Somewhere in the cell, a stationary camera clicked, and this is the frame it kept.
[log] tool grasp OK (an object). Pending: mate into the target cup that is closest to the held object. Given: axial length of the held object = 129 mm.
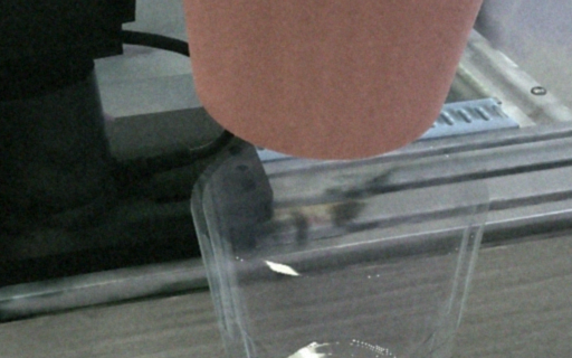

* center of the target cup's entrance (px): (338, 190)
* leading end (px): (318, 90)
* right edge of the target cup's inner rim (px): (476, 188)
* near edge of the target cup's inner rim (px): (340, 271)
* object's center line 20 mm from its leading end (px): (326, 15)
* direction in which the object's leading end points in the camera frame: [-0.08, 0.71, 0.70]
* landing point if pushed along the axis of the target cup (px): (319, 208)
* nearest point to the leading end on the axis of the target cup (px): (338, 75)
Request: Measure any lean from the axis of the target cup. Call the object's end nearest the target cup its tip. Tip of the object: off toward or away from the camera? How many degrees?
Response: Away, 8.7°
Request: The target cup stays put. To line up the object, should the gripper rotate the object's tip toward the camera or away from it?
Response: Rotate the tip 8.7° toward the camera.
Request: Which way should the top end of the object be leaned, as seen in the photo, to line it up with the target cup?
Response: Left
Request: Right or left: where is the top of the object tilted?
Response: right
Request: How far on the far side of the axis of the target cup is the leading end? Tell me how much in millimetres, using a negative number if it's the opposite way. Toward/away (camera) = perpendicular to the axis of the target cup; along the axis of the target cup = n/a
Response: -9.5
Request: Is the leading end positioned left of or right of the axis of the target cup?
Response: left
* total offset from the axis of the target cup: 10.9 mm
